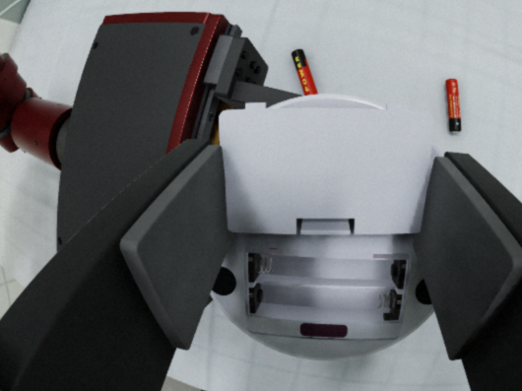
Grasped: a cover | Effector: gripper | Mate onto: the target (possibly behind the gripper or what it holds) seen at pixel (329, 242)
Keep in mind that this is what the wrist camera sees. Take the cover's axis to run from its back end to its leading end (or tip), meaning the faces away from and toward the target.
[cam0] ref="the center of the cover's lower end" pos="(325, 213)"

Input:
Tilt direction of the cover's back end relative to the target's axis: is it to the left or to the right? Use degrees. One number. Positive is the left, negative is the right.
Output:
-0.4
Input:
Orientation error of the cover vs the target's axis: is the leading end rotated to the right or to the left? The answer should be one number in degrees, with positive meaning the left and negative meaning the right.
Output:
0.4
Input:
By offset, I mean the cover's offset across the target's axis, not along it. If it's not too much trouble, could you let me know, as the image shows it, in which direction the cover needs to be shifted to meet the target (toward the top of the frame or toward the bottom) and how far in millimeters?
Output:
Toward the bottom of the frame, 9.3 mm
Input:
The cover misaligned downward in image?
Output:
No
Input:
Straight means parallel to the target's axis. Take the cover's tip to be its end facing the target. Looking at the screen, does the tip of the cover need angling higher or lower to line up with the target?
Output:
Lower
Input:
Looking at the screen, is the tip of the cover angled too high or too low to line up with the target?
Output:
Too high
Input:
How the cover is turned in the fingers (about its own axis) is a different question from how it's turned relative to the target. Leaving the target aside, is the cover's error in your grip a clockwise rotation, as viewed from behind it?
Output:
No
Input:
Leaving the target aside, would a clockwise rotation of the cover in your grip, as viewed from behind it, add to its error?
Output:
No
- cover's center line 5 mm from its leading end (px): (325, 220)
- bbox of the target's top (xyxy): [190, 93, 466, 361]
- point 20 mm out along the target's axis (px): (330, 264)
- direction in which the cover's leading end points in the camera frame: [-0.01, -0.25, 0.97]
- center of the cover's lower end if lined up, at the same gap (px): (329, 246)
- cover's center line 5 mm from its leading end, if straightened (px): (325, 216)
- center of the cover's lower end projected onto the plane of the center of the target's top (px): (325, 210)
